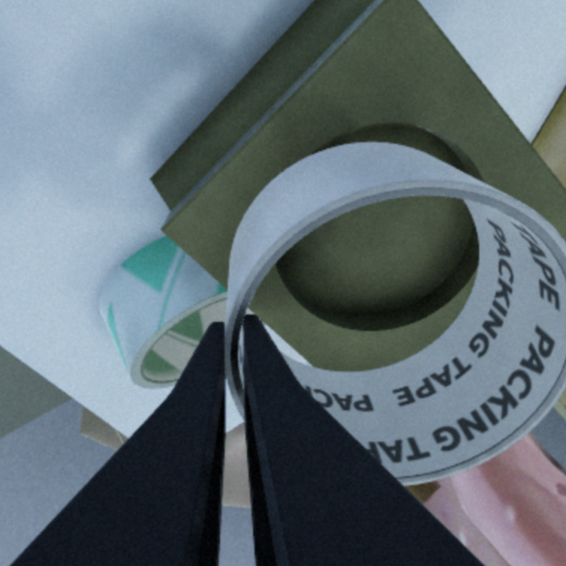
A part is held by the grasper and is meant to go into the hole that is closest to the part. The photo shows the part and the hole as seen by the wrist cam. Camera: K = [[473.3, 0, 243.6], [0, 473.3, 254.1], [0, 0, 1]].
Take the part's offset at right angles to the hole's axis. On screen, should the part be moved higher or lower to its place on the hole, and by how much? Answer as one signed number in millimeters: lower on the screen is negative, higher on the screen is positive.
+1.7 mm
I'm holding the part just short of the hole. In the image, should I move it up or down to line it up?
up
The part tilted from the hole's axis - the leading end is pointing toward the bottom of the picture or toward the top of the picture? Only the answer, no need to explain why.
Up
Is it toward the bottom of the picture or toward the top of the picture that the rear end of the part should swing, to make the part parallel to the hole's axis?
Up
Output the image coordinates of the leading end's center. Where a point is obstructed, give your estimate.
(358, 272)
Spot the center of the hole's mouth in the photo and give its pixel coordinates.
(380, 235)
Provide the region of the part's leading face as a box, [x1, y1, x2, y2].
[229, 142, 489, 378]
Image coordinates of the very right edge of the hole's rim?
(489, 235)
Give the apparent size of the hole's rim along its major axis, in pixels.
225
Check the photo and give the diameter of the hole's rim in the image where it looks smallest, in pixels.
201
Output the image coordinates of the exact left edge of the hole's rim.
(271, 235)
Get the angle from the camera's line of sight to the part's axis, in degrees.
28
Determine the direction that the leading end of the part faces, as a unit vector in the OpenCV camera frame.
[0.00, -0.38, 0.92]
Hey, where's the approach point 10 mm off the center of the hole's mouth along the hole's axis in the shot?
(387, 243)
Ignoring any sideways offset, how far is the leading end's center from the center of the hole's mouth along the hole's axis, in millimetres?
33.6 mm
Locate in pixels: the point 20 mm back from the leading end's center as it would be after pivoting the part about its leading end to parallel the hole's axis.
(374, 299)
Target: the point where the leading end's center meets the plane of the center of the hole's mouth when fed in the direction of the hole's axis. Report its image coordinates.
(338, 239)
